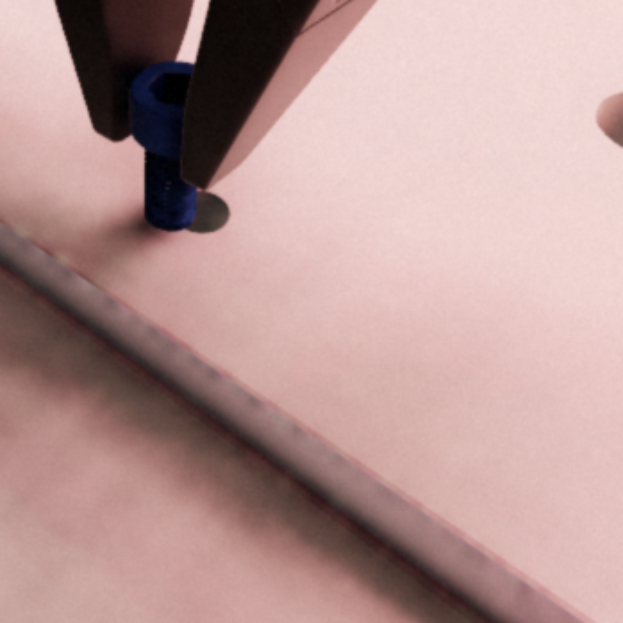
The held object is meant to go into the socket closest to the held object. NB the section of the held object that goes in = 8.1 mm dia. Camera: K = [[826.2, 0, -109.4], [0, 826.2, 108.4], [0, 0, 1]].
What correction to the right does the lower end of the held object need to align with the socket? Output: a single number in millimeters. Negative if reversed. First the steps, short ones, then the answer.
Leading end at (169, 214), socket at (199, 210)
Gap along the axis ≈ 0.1 mm
Pushed straight in, it lands at (169, 214)
Its miss has a component of 30.2 px to the left
Scale that way ≈ 6.37 px/mm
Offset = 30.2 / 6.37 = 4.7 mm
=> 4.7
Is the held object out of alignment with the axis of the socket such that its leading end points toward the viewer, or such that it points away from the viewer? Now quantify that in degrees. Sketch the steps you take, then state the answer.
Leading end at (169, 214)
20 mm back along its center line: (173, 130)
If it were straight, that would be at (171, 129)
The difference has a component of 0.8 px toward the viewer
At about 4.64 px/mm, that's 0.8 / 4.64 = 0.2 mm
Its rear end leans asin(0.2 / 20) = 1° that way, so its leading end points away from the viewer
=> Away, 1°
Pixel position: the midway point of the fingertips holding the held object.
(174, 151)
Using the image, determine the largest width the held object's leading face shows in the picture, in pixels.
51 px
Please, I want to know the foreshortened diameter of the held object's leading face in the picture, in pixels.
37 px
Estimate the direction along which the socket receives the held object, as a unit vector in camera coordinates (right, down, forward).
[0.20, 0.73, 0.65]
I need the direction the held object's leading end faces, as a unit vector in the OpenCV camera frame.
[0.19, 0.72, 0.66]
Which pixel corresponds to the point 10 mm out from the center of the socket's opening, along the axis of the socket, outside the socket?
(202, 170)
